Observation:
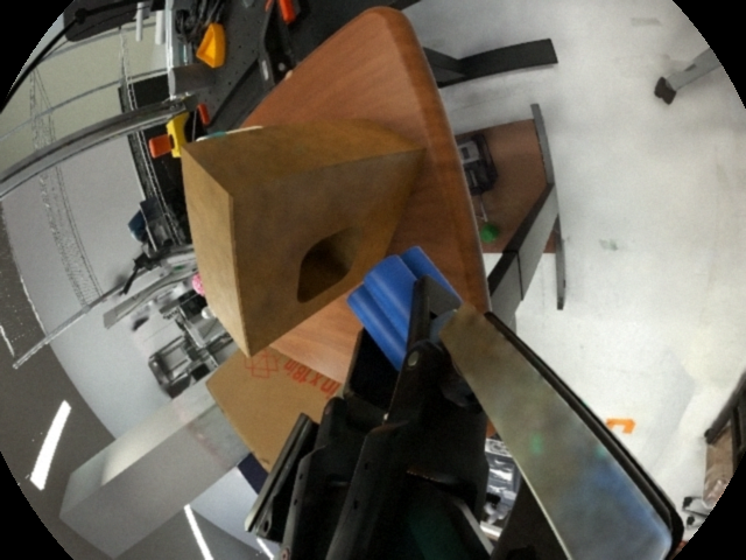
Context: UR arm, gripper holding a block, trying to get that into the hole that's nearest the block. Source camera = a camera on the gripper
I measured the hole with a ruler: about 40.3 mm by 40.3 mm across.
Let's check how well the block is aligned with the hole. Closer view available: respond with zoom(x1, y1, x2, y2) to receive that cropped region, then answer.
zoom(270, 120, 510, 360)
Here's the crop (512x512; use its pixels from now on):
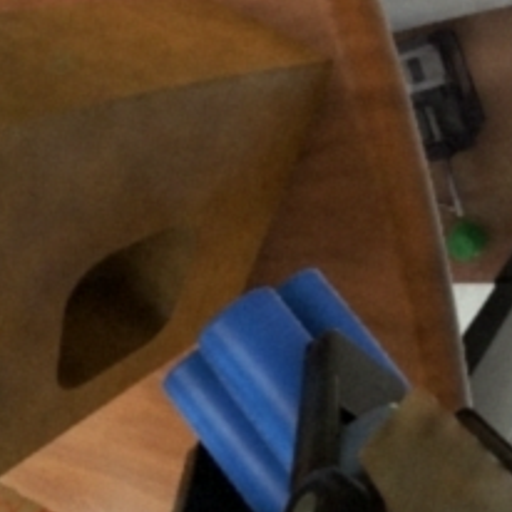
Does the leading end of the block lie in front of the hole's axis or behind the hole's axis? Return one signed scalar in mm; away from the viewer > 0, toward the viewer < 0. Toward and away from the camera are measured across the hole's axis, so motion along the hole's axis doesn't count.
2
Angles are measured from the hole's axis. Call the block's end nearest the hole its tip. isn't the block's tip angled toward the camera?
yes
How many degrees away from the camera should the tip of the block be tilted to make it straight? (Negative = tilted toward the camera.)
5°
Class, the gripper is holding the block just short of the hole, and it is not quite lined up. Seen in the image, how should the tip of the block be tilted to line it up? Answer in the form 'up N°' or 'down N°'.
down 13°
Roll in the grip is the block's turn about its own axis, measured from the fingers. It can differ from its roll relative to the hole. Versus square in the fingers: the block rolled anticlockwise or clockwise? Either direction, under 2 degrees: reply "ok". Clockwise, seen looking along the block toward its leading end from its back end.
anticlockwise
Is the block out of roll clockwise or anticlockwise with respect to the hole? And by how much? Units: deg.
5 degrees clockwise
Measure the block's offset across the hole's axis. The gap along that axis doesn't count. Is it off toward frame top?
Yes
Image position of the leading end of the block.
(239, 327)
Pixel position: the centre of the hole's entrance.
(128, 307)
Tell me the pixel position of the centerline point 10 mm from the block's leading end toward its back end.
(267, 363)
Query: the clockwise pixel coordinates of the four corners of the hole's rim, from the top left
(69, 273), (207, 209), (169, 330), (53, 403)
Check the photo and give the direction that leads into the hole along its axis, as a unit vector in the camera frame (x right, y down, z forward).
[-0.74, -0.61, 0.30]
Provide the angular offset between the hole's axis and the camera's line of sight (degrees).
64
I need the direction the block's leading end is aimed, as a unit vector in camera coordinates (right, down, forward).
[-0.59, -0.78, 0.22]
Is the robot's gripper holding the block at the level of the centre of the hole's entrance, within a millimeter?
no
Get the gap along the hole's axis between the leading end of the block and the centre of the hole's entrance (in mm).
23
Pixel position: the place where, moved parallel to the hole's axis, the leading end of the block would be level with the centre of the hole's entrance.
(165, 268)
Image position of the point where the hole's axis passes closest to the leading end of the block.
(201, 369)
